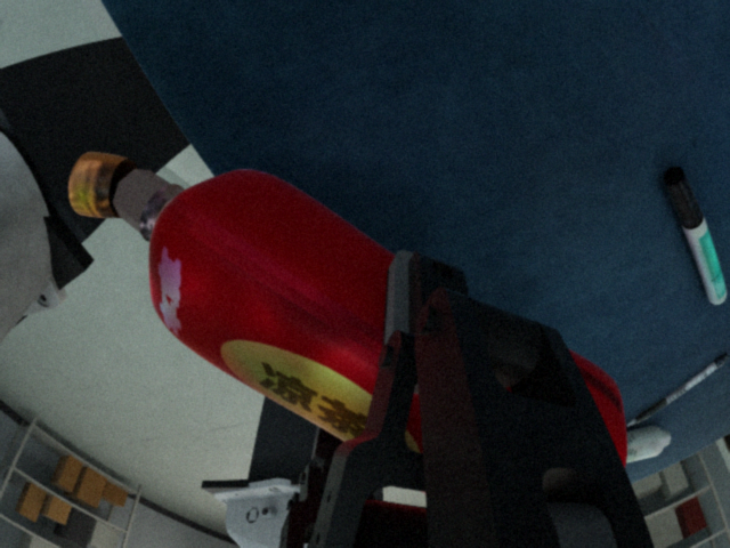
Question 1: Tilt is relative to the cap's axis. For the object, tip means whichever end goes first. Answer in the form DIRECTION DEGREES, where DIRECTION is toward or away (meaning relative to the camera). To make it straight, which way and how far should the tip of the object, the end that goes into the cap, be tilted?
toward 17
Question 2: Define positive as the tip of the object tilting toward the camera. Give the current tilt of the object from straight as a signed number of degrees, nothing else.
-17
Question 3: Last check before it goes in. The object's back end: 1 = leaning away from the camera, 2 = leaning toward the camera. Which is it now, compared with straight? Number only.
2
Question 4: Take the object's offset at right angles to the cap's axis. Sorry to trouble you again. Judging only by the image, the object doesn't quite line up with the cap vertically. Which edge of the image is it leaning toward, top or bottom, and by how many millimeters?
Bottom, 1.4 mm
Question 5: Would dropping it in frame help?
No
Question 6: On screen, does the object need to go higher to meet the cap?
Yes
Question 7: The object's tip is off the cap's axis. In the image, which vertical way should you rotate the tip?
Down
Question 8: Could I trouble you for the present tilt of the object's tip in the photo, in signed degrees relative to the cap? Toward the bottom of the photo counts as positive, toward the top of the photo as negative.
-18°
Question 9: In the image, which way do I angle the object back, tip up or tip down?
Tip down
